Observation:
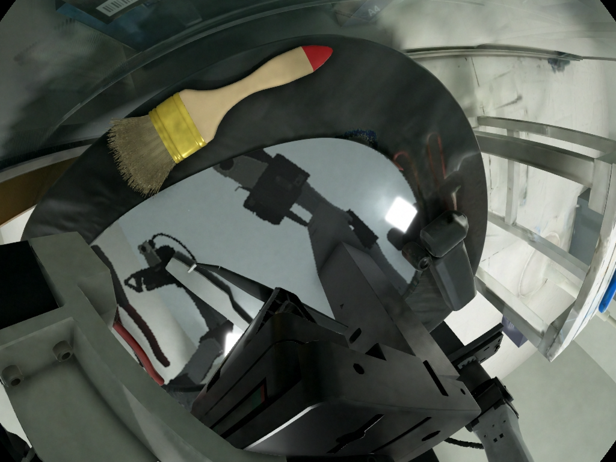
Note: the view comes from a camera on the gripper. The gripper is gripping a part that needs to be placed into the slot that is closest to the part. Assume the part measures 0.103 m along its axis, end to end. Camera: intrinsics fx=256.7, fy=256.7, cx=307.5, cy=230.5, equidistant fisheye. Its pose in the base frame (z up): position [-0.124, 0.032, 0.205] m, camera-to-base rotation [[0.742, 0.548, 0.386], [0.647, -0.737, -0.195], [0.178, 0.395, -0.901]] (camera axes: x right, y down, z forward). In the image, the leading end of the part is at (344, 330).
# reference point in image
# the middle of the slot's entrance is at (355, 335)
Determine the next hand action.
Swing the part's rear end 5° down in the image, pivoting on its leading end. Move the part 1.9 mm down in the image and 3.6 mm away from the camera. Then push it straight in.
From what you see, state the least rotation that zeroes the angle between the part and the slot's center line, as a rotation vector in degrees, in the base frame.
[0, 2, 5]
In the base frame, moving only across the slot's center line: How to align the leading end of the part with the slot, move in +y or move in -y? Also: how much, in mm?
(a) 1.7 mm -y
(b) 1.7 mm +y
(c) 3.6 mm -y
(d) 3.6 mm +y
c
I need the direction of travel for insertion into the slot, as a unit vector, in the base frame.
[0.98, 0.18, 0.00]
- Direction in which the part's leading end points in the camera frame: [0.80, 0.50, 0.33]
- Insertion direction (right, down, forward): [0.84, 0.41, 0.35]
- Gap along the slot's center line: 12.6 mm
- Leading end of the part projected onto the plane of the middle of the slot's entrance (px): (359, 334)
